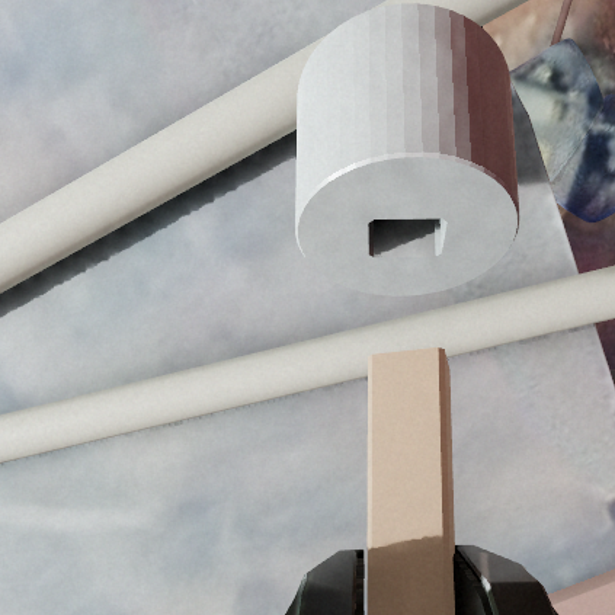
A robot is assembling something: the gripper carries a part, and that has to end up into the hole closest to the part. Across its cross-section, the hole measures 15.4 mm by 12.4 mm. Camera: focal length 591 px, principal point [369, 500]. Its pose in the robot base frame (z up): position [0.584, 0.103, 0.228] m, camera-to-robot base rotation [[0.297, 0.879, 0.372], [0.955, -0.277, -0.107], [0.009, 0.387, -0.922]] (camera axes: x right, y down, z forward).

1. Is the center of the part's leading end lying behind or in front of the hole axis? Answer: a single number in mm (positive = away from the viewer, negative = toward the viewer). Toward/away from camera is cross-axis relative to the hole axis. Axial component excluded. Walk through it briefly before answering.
Leading end at [409, 363], hole at [406, 239]
Gap along the axis ≈ 28.8 mm
Pushed straight in, it lands at [406, 226]
Its miss has a component of 12.8 px toward the viewer
Scale that way ≈ 3.16 px/mm
Offset = 12.8 / 3.16 = 4.1 mm
Answer: -4.1
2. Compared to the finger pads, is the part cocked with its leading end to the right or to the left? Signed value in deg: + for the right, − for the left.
0
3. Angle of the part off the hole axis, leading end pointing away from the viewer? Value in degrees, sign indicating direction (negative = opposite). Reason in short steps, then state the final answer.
If it were straight, the part would be seen about 66° from end-on
It's seen about 65° from end-on
Its tail end leans 66 - 65 = 1° toward the viewer, so its leading end points away from the viewer
Answer: 1
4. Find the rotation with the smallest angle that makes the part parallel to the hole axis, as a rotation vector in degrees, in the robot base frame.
[0, 1, 1]
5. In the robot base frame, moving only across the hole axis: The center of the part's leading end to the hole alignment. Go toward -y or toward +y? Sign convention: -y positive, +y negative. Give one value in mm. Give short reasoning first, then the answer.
Move to the right ≈ -0.1 mm, along [0.24, 0.97, 0.07]
Move away from the viewer ≈ 4.1 mm, along [0.55, -0.08, -0.83]
y: -0.1 × 0.97 + 4.1 × -0.08 = -0.4 mm
Answer: 0.4
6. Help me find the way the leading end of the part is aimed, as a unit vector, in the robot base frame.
[-0.78, 0.25, -0.57]
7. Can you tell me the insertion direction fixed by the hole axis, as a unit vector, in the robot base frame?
[-0.80, 0.24, -0.55]
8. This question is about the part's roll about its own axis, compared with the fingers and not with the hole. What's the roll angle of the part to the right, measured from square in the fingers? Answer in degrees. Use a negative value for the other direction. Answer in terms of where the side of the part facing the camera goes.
-14
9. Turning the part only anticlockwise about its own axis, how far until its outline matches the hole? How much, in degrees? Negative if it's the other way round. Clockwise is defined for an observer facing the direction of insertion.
-13
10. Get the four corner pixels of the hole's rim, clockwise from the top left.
[368, 219], [448, 218], [440, 256], [368, 257]
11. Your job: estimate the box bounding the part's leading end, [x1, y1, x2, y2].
[366, 346, 450, 379]
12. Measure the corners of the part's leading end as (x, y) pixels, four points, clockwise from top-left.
[366, 354], [443, 346], [450, 372], [379, 379]
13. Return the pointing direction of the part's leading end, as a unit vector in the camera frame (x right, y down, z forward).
[0.00, -0.98, 0.21]
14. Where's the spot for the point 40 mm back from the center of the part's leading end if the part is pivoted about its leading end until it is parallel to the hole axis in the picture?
[415, 578]
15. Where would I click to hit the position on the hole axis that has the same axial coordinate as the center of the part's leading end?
[409, 372]
